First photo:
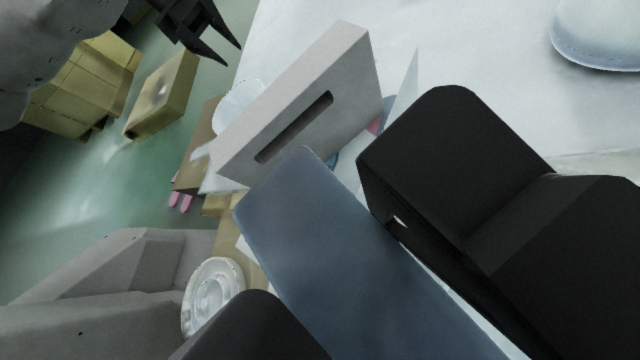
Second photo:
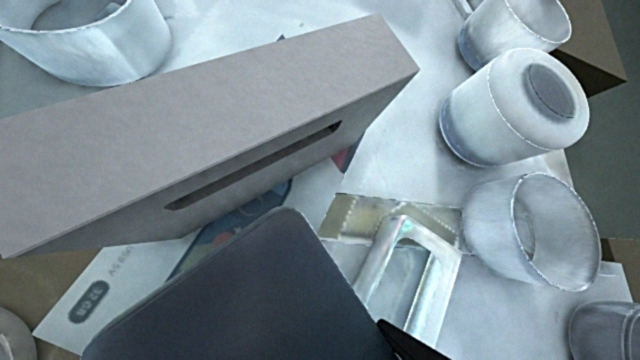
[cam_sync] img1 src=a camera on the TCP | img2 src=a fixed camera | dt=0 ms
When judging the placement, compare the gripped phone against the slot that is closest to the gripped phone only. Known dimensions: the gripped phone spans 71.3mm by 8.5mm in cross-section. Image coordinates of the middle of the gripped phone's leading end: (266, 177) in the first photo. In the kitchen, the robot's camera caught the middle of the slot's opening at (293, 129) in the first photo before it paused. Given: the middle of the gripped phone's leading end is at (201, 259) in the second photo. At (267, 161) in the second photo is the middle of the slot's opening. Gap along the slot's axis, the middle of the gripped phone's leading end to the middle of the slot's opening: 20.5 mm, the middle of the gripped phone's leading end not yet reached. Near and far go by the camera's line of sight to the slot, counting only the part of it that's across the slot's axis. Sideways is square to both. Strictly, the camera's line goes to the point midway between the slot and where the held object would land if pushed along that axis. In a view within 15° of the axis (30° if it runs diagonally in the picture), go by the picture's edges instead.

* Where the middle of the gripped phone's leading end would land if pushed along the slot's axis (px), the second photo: (172, 205)
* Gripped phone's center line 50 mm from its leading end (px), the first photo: (309, 234)
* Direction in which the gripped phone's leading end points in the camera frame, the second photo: [-0.53, -0.84, -0.13]
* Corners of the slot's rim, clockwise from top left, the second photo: (159, 208), (343, 118), (335, 131), (178, 211)
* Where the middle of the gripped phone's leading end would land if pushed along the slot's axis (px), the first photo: (257, 158)
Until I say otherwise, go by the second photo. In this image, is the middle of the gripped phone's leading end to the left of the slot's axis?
Yes
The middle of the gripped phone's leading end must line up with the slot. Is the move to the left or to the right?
Right
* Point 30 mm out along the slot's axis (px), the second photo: (305, 225)
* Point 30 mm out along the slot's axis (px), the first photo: (312, 154)
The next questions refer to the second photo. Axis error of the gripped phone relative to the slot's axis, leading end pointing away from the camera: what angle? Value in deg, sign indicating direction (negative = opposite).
-12
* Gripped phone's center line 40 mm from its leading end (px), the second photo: (270, 347)
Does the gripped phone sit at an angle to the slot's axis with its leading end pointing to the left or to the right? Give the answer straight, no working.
Left
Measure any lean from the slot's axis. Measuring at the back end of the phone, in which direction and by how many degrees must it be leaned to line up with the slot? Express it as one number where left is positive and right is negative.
+6°
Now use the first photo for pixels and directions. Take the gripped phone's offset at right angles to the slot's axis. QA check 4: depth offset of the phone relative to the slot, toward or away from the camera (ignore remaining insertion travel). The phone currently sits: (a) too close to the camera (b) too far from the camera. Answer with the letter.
b
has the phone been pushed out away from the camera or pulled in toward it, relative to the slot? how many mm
pushed out away from the camera, 6.9 mm
